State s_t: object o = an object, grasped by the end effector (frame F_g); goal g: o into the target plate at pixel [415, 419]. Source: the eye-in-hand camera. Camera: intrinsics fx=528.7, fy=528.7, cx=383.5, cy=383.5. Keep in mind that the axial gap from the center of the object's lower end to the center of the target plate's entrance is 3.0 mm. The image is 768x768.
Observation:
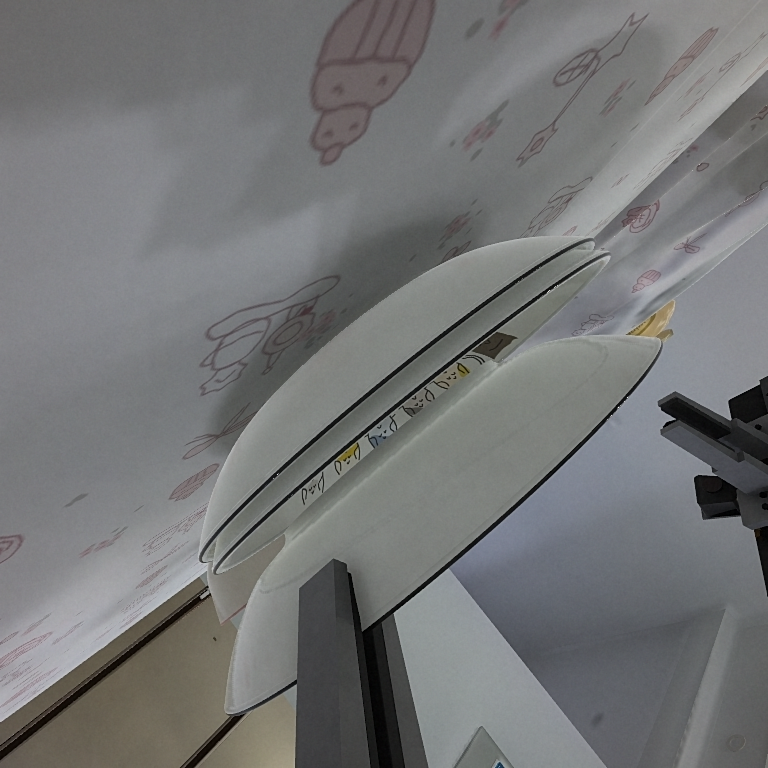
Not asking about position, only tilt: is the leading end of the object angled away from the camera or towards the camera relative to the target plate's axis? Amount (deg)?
1 degree away
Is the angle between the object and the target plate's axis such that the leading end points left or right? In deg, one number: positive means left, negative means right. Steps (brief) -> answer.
Leading end at [390, 446]
30 mm back along its center line: [438, 504]
If it were straight, that would be at [437, 505]
The difference has a component of 1.3 px right
At about 2.48 px/mm, that's 1.3 / 2.48 = 0.5 mm
Its tail end leans asin(0.5 / 30) = 1° that way, so its leading end points left
Answer: 1
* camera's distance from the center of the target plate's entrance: 23.4 cm
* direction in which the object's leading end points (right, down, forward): [-0.64, -0.76, 0.15]
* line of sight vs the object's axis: 87 degrees
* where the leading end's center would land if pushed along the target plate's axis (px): [386, 441]
